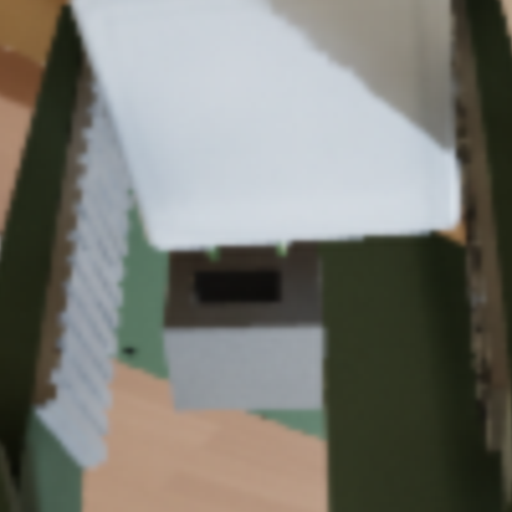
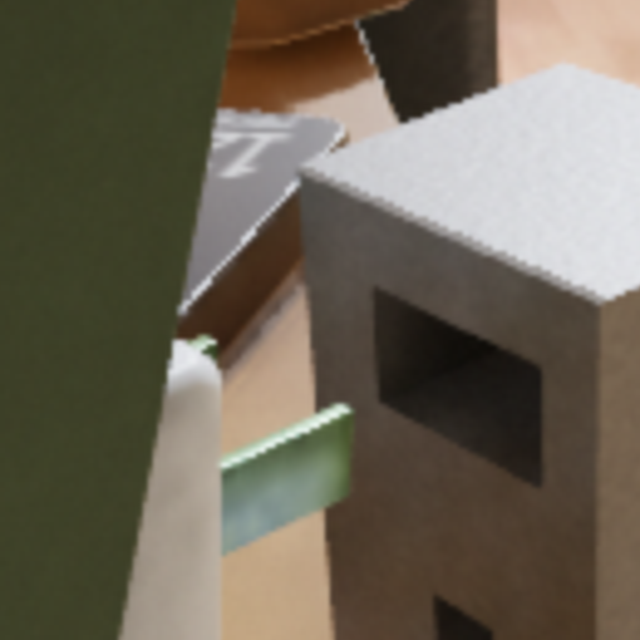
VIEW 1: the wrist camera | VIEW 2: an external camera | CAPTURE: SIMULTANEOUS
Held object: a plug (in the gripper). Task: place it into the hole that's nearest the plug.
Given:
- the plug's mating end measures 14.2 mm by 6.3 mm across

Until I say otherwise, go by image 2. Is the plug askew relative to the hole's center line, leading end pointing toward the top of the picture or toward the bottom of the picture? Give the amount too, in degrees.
0.1° down
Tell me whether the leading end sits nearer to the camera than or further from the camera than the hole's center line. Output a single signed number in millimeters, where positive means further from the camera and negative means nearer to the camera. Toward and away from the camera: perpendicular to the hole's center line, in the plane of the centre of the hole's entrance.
1.6
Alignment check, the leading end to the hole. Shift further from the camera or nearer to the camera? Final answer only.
Nearer
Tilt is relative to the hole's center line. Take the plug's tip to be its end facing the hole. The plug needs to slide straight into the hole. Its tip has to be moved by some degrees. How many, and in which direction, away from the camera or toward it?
7.7 degrees, toward the camera.
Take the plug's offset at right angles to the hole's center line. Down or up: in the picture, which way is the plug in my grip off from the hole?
up
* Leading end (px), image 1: [248, 245]
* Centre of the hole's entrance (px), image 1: [236, 286]
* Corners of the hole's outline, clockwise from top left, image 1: [193, 271], [279, 268], [280, 302], [191, 304]
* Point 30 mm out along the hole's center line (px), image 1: [226, 168]
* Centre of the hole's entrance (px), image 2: [455, 385]
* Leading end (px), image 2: [277, 413]
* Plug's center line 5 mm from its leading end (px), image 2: [220, 438]
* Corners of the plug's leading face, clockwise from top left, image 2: [205, 333], [356, 410], [352, 496], [205, 417]
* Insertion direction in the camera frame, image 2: [0.83, -0.39, 0.40]
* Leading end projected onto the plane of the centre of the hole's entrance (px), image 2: [424, 348]
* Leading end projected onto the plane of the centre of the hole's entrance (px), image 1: [251, 292]
